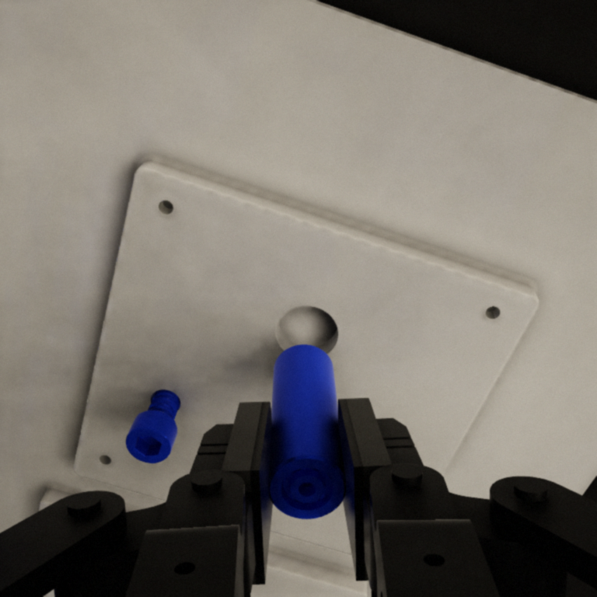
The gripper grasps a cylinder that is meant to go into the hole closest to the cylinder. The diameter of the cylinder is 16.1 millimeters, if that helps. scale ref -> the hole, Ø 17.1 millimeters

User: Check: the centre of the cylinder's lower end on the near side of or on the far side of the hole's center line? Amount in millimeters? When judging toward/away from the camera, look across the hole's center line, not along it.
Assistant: 5 mm to the far side
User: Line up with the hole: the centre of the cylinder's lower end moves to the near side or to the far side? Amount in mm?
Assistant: 5 mm to the near side
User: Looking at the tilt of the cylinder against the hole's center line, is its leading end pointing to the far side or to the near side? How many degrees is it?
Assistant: 5° to the far side
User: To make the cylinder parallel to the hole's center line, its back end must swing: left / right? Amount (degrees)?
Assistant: 4° left
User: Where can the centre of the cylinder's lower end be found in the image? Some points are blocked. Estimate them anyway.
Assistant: (303, 370)
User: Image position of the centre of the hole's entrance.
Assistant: (306, 333)
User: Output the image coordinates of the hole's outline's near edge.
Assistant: (310, 306)
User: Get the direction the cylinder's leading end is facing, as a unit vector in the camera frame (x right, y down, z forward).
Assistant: [-0.01, -0.39, 0.92]
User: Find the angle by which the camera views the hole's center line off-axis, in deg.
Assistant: 31
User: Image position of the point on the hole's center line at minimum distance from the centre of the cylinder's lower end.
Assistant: (304, 353)
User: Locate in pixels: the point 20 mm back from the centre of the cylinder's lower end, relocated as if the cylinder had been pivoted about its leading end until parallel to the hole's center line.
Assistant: (297, 416)
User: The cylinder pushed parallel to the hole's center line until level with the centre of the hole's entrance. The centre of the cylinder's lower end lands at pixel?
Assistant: (306, 350)
